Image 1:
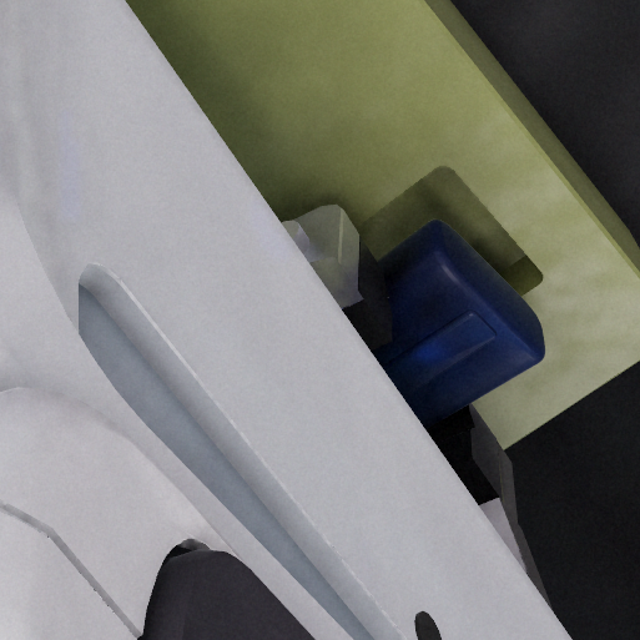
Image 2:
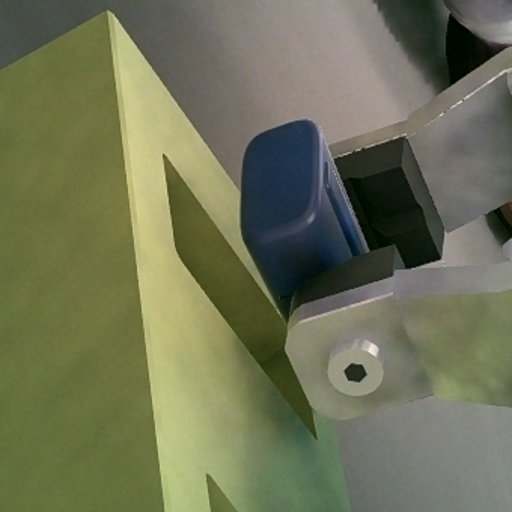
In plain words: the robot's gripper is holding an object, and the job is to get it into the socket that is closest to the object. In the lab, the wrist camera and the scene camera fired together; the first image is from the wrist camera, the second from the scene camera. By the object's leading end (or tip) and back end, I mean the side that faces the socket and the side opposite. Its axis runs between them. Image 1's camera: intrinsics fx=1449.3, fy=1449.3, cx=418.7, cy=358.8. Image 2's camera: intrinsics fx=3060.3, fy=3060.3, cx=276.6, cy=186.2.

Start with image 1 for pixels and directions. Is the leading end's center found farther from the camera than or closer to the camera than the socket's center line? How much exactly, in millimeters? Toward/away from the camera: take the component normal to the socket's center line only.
0.1 mm farther
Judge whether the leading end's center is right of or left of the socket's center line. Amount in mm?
0.3 mm left
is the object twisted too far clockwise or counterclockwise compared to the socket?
counterclockwise
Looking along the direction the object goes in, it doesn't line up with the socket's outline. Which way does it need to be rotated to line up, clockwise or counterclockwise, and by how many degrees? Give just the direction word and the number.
clockwise 6
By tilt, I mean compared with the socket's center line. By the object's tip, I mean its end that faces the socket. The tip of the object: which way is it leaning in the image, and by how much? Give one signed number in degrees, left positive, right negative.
-13°
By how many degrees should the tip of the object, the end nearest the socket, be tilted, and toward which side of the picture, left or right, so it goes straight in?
13° to the left
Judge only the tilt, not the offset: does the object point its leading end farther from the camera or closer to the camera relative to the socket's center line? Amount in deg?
5° farther
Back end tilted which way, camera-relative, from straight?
Toward the camera.
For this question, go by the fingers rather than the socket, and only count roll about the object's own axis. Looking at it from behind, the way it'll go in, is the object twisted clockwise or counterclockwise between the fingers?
counterclockwise
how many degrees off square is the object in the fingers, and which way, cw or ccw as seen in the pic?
13° ccw
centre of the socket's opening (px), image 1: (388, 300)
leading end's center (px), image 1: (395, 327)
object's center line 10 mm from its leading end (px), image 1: (392, 367)
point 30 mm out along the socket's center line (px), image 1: (427, 425)
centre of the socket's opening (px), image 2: (240, 298)
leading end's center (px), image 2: (280, 278)
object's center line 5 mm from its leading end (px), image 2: (311, 270)
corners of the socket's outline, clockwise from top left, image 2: (161, 149), (298, 338), (318, 448), (175, 253)
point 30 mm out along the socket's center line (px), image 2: (412, 205)
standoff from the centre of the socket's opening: 6.9 mm
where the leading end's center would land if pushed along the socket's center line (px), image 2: (241, 299)
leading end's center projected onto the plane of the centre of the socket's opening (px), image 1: (387, 301)
